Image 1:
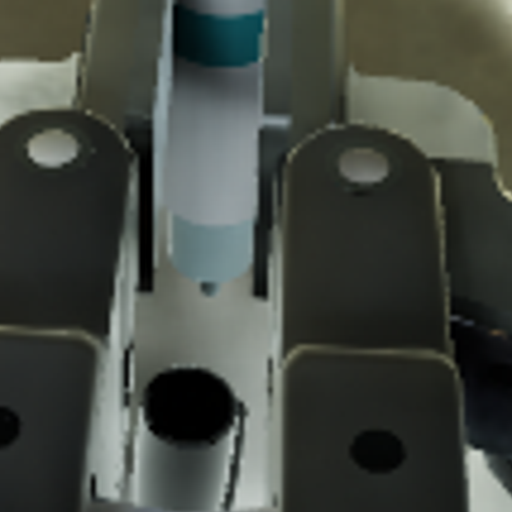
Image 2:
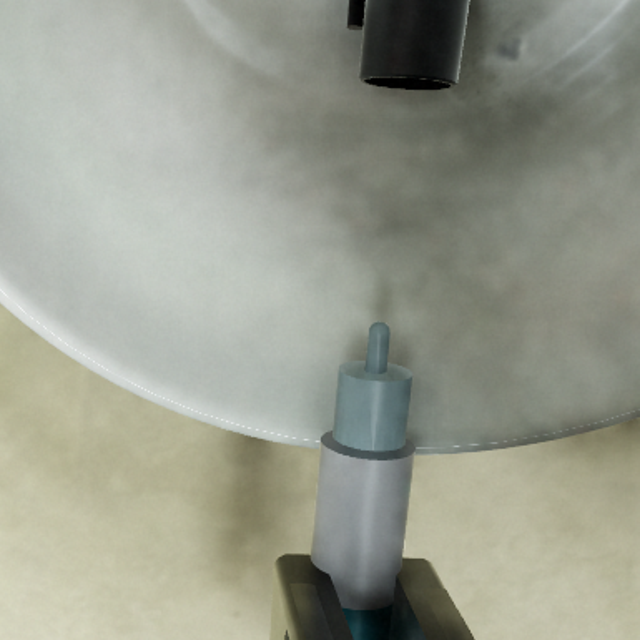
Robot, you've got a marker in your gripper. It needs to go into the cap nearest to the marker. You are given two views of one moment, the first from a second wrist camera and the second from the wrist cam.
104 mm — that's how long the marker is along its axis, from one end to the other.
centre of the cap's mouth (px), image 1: (189, 405)
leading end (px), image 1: (209, 293)
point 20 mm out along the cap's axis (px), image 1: (200, 319)
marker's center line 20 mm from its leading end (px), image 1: (214, 162)
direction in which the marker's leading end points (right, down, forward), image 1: [-0.06, 0.68, 0.73]
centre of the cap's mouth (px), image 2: (407, 83)
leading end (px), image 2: (380, 321)
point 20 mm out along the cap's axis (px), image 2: (388, 241)
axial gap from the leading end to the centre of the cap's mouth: 3.02 cm
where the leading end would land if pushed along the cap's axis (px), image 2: (408, 80)
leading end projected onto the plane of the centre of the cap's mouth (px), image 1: (192, 426)
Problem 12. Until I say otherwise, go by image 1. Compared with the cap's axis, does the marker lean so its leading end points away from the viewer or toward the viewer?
toward
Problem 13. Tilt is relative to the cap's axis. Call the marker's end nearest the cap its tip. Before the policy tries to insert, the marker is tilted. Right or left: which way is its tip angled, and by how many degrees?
Right, 4 degrees
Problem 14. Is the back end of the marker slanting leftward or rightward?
It slants leftward.
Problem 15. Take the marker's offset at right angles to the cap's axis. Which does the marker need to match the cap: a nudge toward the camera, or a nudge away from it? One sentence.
It needs a nudge away from the camera.
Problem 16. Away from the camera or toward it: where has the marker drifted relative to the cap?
Toward it
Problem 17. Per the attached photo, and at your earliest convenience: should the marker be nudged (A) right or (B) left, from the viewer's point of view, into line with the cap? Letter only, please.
B
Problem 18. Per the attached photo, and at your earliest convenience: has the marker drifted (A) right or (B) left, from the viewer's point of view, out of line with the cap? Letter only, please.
A
